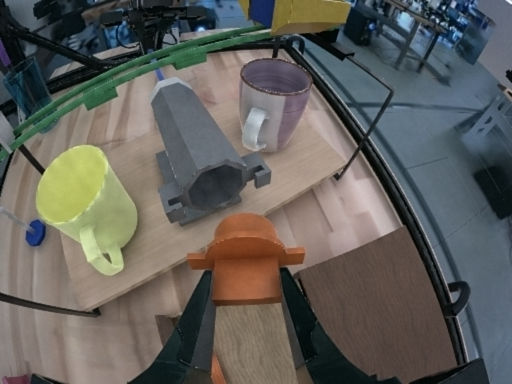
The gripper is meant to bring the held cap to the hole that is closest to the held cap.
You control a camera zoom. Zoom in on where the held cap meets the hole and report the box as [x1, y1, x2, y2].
[120, 100, 340, 320]
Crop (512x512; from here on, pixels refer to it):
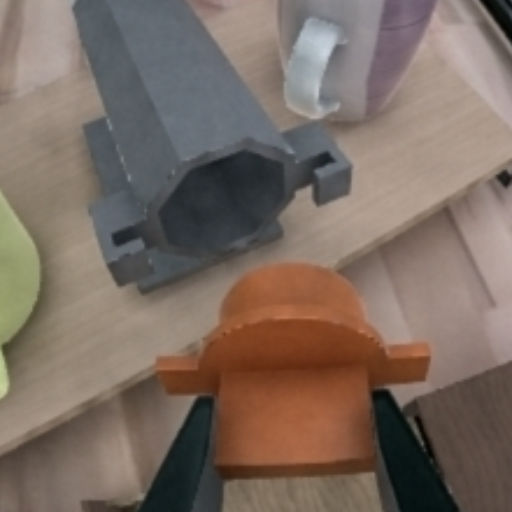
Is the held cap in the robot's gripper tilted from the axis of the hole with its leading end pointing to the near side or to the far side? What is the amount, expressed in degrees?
Far side, 20°
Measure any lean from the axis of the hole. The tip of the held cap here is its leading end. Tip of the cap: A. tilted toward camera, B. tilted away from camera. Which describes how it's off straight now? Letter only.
B
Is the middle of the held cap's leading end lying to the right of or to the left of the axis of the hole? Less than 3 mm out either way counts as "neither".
neither
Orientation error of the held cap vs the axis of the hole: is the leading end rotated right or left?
Right
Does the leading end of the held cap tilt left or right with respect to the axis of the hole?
Right
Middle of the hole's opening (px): x=224, y=204
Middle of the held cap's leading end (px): x=292, y=309
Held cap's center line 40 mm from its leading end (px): x=295, y=446
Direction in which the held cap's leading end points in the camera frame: [-0.05, -0.63, 0.78]
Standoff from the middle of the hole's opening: 40.5 mm
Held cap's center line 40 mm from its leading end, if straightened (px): x=369, y=440
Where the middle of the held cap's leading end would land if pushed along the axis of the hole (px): x=232, y=202
